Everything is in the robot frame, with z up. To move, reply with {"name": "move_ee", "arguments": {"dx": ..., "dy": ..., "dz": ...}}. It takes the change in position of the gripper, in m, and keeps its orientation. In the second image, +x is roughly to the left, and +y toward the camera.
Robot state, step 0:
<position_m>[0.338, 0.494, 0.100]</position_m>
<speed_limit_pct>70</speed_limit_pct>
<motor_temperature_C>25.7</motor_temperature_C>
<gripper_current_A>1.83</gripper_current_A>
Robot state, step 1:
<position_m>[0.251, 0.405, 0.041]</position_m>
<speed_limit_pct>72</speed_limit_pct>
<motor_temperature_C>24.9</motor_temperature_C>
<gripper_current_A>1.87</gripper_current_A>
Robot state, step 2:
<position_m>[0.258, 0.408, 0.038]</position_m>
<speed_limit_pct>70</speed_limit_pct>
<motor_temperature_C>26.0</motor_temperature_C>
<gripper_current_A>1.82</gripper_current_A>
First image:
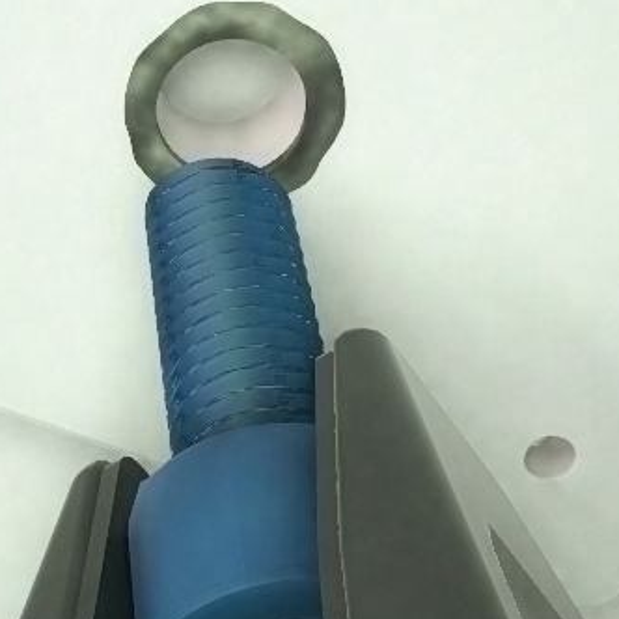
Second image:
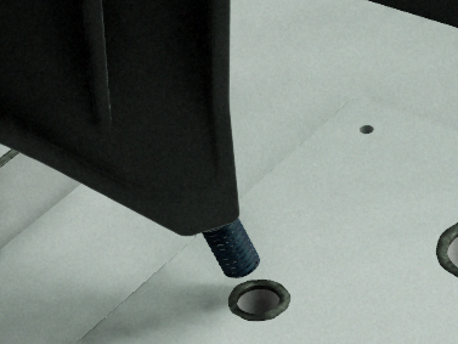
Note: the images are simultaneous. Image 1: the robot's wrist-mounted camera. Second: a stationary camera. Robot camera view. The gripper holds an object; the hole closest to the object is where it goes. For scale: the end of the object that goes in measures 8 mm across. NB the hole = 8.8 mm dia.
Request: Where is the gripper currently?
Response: [0.258, 0.408, 0.038]
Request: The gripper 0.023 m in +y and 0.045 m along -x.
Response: {"name": "move_ee", "arguments": {"dx": -0.045, "dy": 0.023, "dz": 0.000}}
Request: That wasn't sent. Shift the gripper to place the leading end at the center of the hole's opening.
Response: {"name": "move_ee", "arguments": {"dx": -0.003, "dy": 0.002, "dz": -0.008}}
